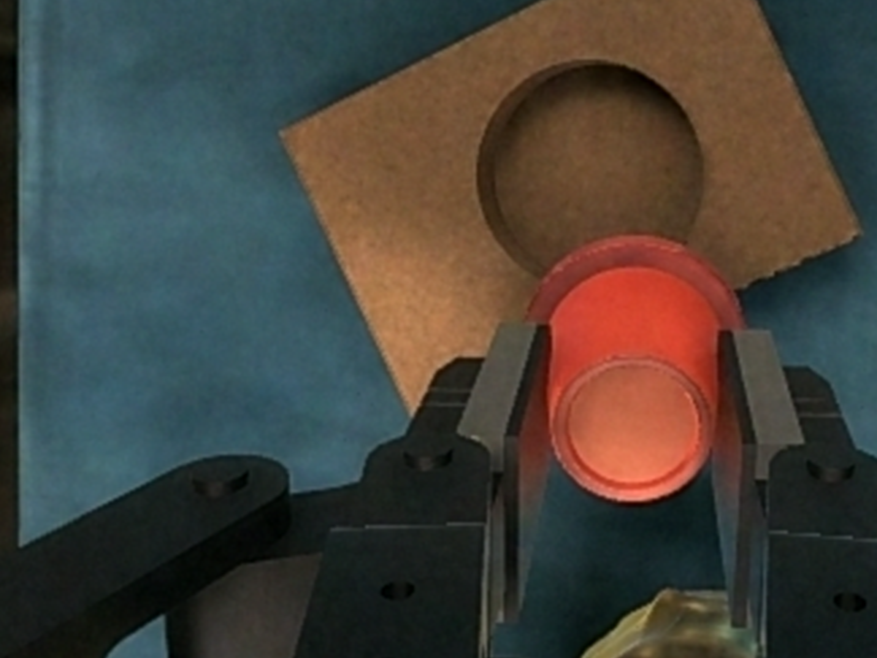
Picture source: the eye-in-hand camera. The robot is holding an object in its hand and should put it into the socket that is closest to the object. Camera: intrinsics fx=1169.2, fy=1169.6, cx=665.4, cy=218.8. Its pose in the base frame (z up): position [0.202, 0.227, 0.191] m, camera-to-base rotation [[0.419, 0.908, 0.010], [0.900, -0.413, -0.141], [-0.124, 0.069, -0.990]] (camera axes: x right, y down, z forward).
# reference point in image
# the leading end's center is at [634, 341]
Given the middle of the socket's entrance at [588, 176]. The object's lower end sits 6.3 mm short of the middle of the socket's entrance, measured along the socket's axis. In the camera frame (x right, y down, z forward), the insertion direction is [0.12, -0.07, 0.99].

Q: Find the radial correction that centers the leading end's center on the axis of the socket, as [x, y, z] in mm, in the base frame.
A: [-25.5, 3.1, 0.0]
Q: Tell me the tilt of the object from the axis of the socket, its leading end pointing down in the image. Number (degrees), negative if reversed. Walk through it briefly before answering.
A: Leading end at [634, 341]
30 mm back along its center line: [632, 426]
If it were straight, that would be at [597, 382]
The difference has a component of 44.2 px down in the image
At about 7.94 px/mm, that's 44.2 / 7.94 = 5.6 mm
Its tail end leans asin(5.6 / 30) = 11° that way, so its leading end points up in the image
=> -11
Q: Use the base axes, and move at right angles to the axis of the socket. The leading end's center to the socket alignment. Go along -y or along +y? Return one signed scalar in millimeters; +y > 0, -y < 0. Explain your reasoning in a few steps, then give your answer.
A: Move right ≈ -8.0 mm, along [0.42, 0.91, 0.00]
Move down in the image ≈ -24.4 mm, along [0.91, -0.42, 0.00]
y: -8.0 × 0.91 + -24.4 × -0.42 = 3.0 mm
=> 3.0
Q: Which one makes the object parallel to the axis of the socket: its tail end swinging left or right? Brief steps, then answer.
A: Leading end at [634, 341]
30 mm back along its center line: [632, 426]
If it were straight, that would be at [597, 382]
The difference has a component of 33.4 px right
At about 7.94 px/mm, that's 33.4 / 7.94 = 4.2 mm
Its tail end leans asin(4.2 / 30) = 8° that way, so its leading end points left
=> Left
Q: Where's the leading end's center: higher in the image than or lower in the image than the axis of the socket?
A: Lower
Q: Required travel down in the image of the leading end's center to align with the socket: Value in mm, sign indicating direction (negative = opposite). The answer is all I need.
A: -24.4
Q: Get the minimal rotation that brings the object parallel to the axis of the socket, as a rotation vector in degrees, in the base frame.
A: [3, -13, 0]
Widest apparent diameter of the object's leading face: 223 px
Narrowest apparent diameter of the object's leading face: 208 px
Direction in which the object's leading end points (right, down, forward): [-0.02, -0.25, 0.97]
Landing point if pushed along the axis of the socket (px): [640, 334]
